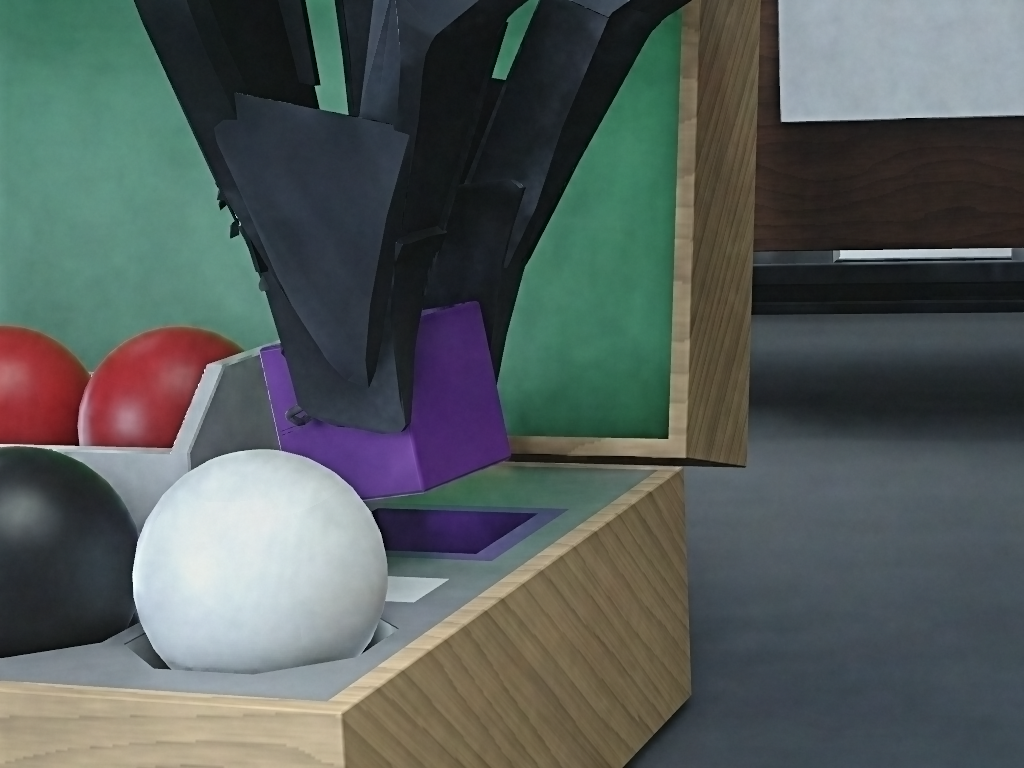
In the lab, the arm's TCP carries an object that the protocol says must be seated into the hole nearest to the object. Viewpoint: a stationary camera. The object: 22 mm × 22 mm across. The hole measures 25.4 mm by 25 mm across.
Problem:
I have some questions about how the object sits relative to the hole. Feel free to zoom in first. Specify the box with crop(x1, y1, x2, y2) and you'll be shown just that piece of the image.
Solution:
crop(130, 230, 650, 750)
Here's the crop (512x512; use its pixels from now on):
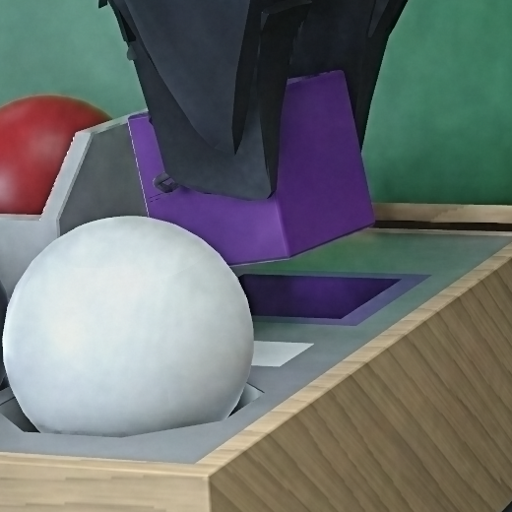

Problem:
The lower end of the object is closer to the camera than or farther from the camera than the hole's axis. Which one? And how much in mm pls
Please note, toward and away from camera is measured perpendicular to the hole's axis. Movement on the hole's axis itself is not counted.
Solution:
Closer, 12.3 mm

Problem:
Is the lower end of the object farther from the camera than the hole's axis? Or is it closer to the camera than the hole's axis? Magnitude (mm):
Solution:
Closer, 12.3 mm

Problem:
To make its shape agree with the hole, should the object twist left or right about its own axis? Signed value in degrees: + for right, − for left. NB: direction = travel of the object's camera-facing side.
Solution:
11

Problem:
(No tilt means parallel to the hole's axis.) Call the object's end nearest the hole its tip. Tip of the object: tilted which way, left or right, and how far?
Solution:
9° to the right

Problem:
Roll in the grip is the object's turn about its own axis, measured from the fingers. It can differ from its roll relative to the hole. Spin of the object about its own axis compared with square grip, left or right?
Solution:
Left

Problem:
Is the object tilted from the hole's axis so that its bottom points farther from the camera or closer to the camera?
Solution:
Closer

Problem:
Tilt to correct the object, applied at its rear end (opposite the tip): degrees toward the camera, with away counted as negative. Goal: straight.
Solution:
5°
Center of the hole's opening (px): x=290, y=295
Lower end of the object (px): x=269, y=250
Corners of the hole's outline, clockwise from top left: x=172, y=312, x=246, y=273, x=403, y=279, x=338, y=319
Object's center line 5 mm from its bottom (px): x=262, y=214
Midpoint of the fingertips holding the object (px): x=229, y=169
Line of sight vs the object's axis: 83 degrees
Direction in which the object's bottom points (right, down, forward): [0.20, 0.98, 0.08]
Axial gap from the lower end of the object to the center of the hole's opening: 9.2 mm
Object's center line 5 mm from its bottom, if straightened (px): x=267, y=214
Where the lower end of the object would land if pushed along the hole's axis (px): x=273, y=316
